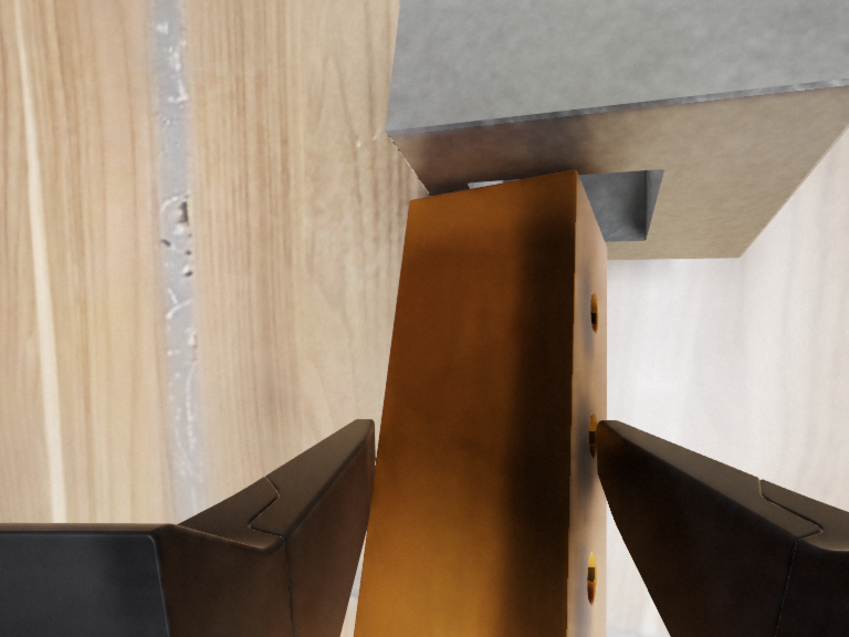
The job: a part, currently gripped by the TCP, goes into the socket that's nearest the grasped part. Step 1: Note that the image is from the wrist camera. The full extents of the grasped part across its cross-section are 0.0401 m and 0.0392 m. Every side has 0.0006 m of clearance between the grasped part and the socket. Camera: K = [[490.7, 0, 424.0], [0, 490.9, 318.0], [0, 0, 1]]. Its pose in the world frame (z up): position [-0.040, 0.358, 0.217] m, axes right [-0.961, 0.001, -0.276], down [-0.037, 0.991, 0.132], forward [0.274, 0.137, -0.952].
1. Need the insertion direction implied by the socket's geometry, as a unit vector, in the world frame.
[0.00, -0.94, -0.34]

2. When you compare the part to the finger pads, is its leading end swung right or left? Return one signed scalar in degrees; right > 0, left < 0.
6
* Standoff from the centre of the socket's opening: 2.9 mm
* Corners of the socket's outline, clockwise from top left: (467, 183), (664, 168), (645, 240), (498, 244)
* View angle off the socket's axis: 66°

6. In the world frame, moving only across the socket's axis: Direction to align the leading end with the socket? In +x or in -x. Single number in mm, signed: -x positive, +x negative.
12.7

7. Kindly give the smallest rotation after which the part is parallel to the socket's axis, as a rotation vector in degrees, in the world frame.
[-5, 0, -1]
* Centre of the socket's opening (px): (564, 214)

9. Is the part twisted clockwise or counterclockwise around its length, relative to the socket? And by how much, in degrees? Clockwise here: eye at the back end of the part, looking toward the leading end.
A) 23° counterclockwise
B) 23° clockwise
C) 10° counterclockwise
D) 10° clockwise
C

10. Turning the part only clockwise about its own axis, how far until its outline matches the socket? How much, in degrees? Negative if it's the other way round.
10

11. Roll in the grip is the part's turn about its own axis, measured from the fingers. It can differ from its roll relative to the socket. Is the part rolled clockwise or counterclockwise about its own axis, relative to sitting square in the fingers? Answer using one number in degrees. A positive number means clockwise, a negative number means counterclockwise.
-28
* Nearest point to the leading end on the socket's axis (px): (564, 225)
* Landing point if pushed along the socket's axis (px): (513, 213)
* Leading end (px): (513, 224)
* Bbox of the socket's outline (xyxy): [467, 168, 664, 244]

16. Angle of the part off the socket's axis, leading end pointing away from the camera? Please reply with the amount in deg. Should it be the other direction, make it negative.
5

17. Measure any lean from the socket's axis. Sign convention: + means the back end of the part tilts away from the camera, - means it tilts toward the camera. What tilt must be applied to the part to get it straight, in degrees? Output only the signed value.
+5

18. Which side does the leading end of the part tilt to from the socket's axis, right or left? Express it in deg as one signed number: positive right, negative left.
0
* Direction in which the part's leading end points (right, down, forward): [0.11, -0.95, 0.28]
